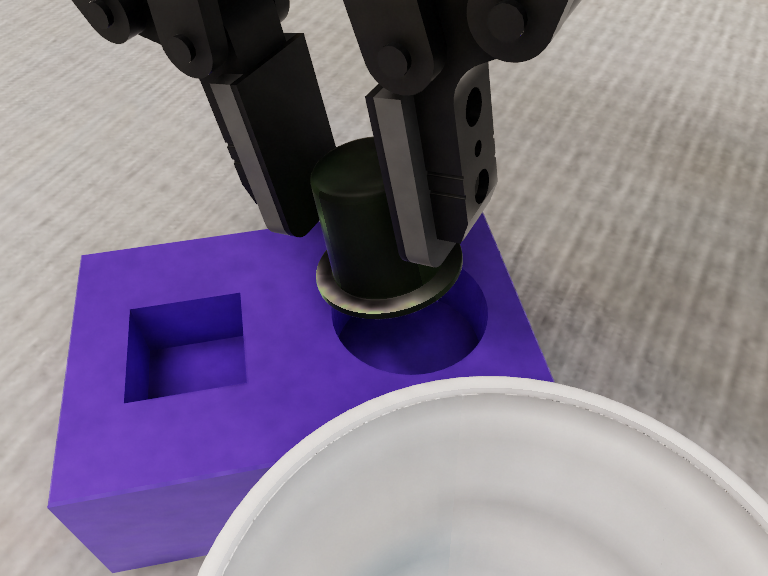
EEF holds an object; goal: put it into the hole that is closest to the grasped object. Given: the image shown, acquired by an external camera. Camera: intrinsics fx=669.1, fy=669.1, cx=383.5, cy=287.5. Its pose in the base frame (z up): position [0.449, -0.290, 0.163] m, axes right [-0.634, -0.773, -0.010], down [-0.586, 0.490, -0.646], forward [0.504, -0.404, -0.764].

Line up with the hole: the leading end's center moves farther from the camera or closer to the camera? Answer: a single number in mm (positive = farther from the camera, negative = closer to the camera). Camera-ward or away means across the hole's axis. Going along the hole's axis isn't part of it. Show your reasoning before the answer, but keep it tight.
Leading end at [389, 267], hole at [409, 308]
Gap along the axis ≈ 8.2 mm
Pushed straight in, it lands at [389, 290]
Its miss has a component of 18.2 px farther from the camera
Scale that way ≈ 3.24 px/mm
Offset = 18.2 / 3.24 = 5.6 mm
Answer: -5.6
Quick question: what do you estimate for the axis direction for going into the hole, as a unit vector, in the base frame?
[0.00, 0.00, -1.00]
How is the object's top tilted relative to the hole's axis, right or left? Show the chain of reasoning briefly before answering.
Leading end at [389, 267]
20 mm back along its center line: [372, 197]
If it were straight, that would be at [388, 203]
The difference has a component of 16.7 px left
At about 4.73 px/mm, that's 16.7 / 4.73 = 3.5 mm
Its top leans asin(3.5 / 20) = 10° that way, so its leading end points right
Answer: Left
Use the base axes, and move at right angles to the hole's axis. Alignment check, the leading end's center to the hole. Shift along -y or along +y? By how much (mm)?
0.0 mm
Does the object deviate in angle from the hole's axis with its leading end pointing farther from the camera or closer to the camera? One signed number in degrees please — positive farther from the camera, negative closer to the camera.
-8
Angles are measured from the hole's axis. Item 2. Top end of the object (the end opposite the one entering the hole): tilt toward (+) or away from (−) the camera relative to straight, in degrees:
-8°
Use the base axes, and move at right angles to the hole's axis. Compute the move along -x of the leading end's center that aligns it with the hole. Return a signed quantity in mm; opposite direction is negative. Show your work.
Move right ≈ 4.8 mm, along [-0.65, -0.76, 0.00]
Move farther from the camera ≈ -5.6 mm, along [0.76, -0.65, 0.00]
x: 4.8 × -0.65 + -5.6 × 0.76 = -7.4 mm
Answer: 7.4
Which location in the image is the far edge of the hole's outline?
[409, 251]
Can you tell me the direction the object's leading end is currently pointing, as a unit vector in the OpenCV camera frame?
[0.18, 0.73, 0.66]
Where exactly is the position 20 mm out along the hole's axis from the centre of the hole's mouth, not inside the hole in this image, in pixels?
[411, 250]
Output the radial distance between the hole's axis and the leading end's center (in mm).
7.4 mm
